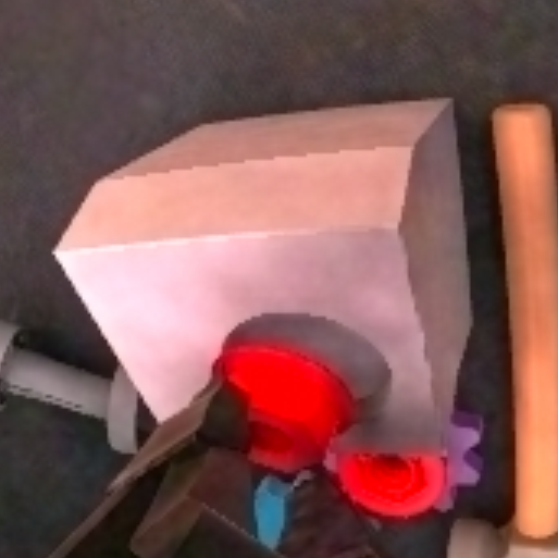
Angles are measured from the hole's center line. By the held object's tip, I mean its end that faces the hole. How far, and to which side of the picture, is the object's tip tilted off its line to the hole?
3.9° to the right
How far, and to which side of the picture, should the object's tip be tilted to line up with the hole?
3.9° to the left
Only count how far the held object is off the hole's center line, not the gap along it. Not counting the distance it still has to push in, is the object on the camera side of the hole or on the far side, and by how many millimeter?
On the far side, 6.2 mm.
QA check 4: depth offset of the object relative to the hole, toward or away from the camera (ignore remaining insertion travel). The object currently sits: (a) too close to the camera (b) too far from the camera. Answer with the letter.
b
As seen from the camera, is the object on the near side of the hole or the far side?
far
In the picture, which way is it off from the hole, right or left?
left
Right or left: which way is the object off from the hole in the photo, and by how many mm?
Left, 3.6 mm
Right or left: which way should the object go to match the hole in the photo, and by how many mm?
Right, 3.6 mm
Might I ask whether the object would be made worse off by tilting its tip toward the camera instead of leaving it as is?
Yes
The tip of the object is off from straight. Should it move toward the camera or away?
away
